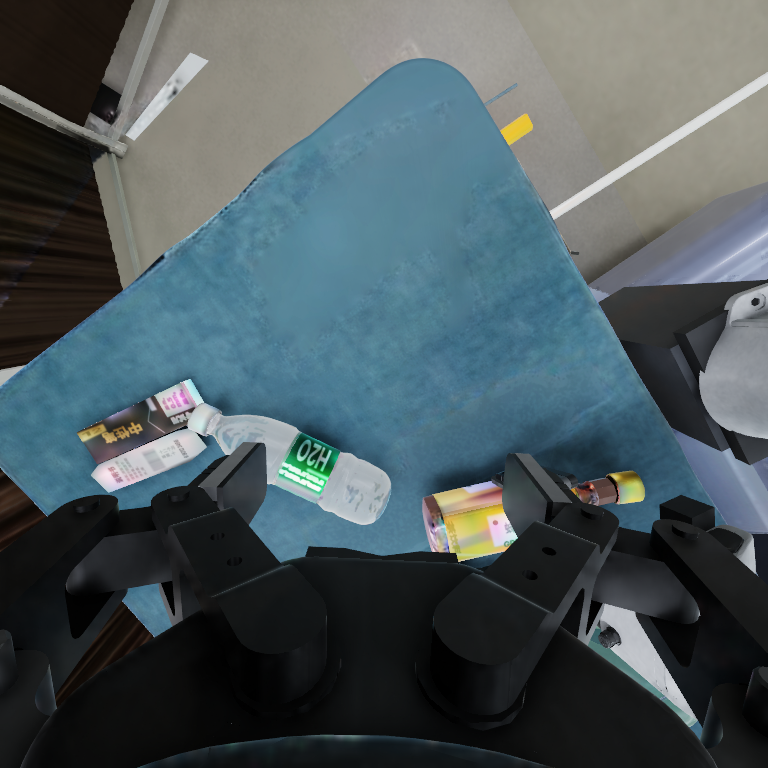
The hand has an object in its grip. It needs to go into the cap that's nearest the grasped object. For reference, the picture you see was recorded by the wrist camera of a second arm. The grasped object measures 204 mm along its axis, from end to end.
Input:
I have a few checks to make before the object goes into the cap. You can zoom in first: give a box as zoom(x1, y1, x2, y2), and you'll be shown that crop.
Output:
zoom(550, 440, 650, 540)
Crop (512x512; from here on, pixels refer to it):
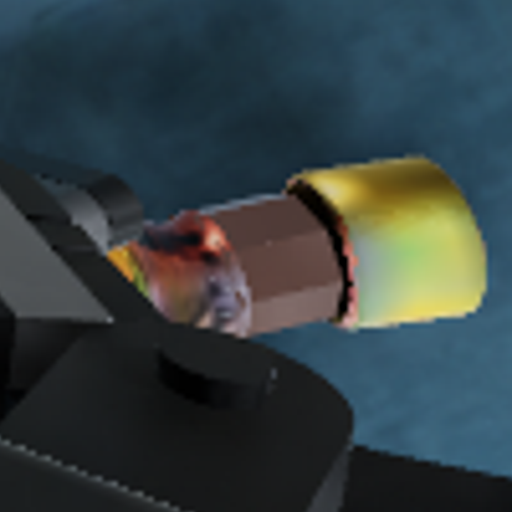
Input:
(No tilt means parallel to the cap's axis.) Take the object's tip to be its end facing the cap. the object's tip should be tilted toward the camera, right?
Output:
yes
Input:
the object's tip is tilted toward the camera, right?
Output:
no
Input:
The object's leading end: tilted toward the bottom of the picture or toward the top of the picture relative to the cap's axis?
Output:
Up
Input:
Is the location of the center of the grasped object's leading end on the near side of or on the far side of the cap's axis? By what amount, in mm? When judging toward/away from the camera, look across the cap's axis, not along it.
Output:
Can't tell exactly from this view: probably between 11 mm to the near side and 0 mm. I'd look again from closer, or from another side.
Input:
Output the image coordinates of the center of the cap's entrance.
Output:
(315, 251)
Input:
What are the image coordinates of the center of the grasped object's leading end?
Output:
(300, 254)
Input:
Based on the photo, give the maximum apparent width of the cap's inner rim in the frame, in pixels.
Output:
143
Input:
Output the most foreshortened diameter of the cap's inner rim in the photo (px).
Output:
54
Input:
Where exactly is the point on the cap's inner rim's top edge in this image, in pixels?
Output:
(295, 183)
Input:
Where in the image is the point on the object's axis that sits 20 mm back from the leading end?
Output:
(212, 274)
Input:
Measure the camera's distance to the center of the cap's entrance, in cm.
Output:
52.1 cm
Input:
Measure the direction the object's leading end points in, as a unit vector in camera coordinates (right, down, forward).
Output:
[0.98, -0.20, 0.06]
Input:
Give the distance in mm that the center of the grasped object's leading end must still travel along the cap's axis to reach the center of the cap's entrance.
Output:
4 mm
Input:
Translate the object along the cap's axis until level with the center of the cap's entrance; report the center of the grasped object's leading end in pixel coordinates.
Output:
(319, 251)
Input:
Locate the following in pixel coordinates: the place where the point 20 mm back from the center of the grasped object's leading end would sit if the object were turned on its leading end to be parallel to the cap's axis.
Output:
(205, 267)
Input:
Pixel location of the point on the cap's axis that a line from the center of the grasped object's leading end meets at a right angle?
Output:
(296, 254)
